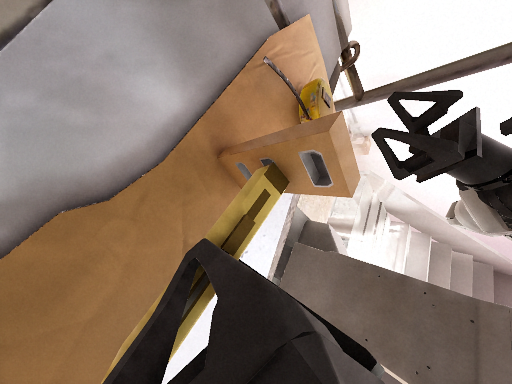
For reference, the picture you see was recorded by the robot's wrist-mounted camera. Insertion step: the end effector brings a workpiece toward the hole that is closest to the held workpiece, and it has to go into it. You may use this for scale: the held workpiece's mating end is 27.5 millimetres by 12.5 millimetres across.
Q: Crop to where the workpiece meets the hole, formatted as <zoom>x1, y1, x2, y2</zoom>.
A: <zoom>210, 120, 340, 250</zoom>
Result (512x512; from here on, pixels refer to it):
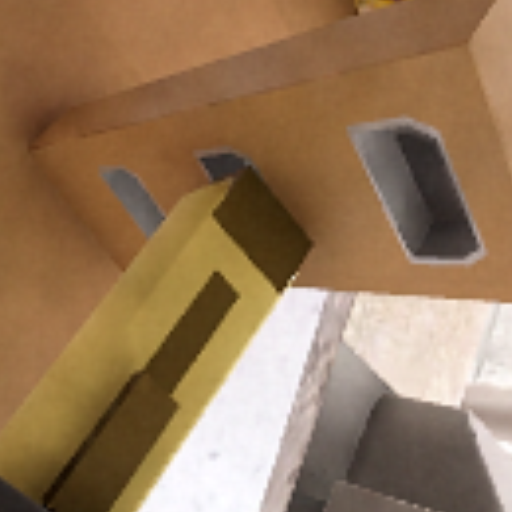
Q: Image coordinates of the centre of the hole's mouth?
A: x=252, y=207
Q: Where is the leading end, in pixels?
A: x=263, y=211
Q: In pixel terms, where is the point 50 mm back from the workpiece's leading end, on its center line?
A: x=125, y=402
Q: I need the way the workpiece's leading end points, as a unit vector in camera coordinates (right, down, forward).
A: [0.54, -0.72, 0.43]
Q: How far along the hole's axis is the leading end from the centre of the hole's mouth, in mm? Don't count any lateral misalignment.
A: 1 mm
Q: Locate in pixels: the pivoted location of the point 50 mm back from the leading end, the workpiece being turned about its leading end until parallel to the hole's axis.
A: x=121, y=399
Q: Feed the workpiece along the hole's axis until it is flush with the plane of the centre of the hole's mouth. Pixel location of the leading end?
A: x=266, y=207
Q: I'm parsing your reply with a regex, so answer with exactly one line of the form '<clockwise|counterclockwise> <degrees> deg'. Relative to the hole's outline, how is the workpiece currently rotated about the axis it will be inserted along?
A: counterclockwise 11 deg
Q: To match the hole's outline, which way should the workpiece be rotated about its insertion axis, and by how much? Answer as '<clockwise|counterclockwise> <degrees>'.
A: clockwise 11
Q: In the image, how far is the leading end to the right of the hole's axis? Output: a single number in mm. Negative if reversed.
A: 2
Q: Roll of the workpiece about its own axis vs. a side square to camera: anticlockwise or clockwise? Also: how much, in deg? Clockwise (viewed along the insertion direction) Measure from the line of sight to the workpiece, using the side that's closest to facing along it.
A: Clockwise, 24°
